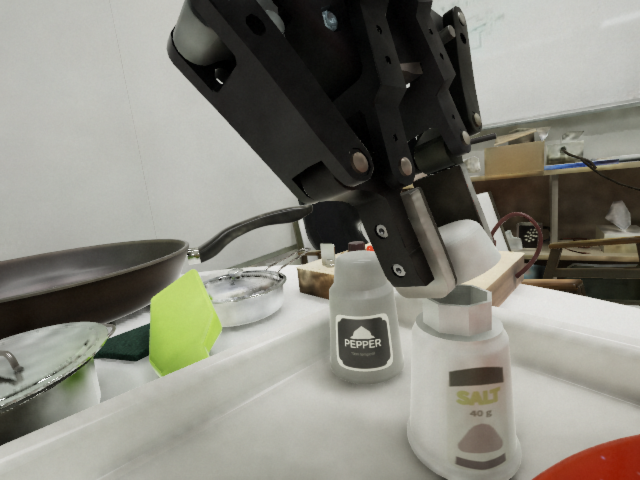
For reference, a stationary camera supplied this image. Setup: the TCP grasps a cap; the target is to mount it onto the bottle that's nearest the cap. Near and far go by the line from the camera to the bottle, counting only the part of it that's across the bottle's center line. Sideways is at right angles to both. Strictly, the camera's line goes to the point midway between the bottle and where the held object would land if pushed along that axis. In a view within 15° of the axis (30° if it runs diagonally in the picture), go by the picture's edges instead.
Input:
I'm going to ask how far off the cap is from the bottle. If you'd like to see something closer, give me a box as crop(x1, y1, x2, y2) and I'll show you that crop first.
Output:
crop(380, 190, 520, 330)
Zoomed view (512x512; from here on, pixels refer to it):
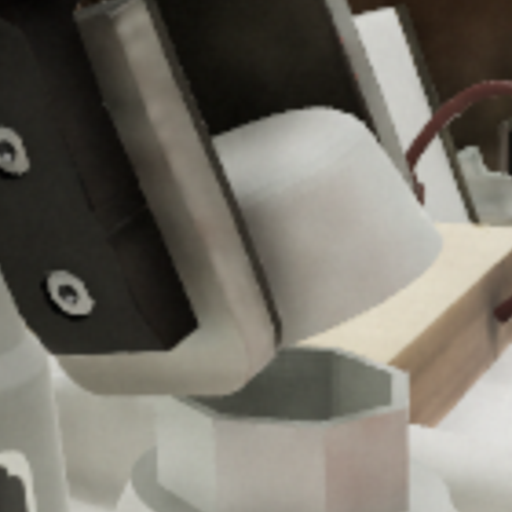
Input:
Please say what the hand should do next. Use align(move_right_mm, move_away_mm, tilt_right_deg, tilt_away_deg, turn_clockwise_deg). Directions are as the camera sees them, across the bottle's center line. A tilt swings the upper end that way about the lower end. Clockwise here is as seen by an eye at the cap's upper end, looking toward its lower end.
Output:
align(-0.3, 2.4, 23, 2, 0)
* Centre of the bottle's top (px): (279, 380)
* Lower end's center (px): (280, 293)
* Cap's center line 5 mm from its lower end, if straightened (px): (279, 247)
